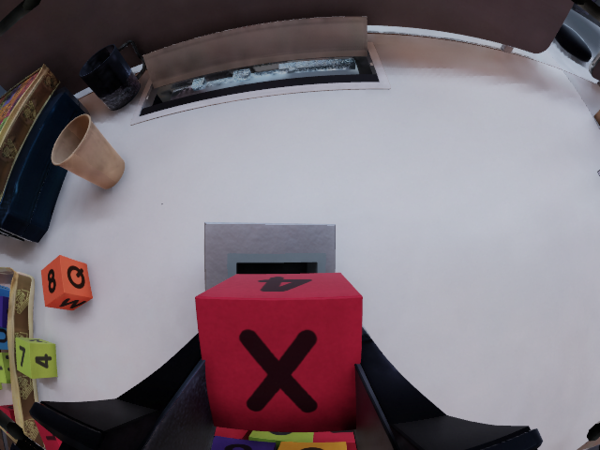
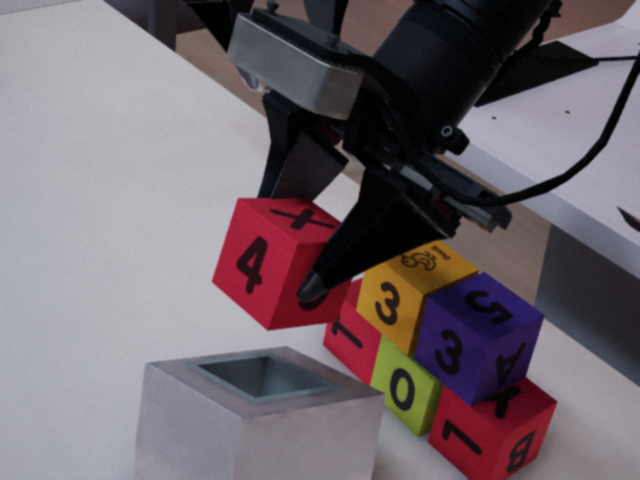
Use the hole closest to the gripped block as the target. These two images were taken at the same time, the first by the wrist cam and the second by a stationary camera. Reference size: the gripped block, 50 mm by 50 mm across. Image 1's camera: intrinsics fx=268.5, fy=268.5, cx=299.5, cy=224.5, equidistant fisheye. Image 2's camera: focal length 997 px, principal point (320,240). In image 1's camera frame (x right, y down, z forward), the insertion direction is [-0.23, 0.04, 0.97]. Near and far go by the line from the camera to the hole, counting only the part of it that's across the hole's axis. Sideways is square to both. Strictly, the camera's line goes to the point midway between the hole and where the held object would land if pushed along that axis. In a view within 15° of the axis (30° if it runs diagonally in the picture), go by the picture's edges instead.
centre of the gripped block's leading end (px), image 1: (289,324)
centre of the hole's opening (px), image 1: (277,302)
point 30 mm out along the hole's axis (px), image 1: (286,316)
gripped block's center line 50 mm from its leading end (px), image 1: (279,374)
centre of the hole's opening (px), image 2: (262,375)
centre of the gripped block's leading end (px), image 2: (274,302)
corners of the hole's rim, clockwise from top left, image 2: (196,365), (268,356), (327,386), (255,397)
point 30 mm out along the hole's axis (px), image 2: (269,322)
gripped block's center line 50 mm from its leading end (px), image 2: (302,219)
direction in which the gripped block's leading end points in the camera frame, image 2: [-0.31, 0.88, 0.35]
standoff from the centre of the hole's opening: 4.16 cm
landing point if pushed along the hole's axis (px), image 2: (263,375)
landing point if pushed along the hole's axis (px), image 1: (276,303)
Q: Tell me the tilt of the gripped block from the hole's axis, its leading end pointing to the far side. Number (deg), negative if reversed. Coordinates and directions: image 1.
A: 7
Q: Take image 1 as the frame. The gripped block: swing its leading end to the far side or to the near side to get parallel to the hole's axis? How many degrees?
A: near side, 7°
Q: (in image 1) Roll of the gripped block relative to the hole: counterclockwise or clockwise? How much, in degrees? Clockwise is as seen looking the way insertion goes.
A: counterclockwise, 2°
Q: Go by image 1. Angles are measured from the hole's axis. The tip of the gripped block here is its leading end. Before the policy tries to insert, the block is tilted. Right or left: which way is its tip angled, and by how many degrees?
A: Right, 13 degrees
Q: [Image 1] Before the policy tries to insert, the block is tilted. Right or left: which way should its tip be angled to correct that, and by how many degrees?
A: Left, 13 degrees
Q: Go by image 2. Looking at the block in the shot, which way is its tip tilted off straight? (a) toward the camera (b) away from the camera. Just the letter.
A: b
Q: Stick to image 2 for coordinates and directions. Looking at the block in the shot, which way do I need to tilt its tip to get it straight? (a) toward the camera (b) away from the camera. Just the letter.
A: a
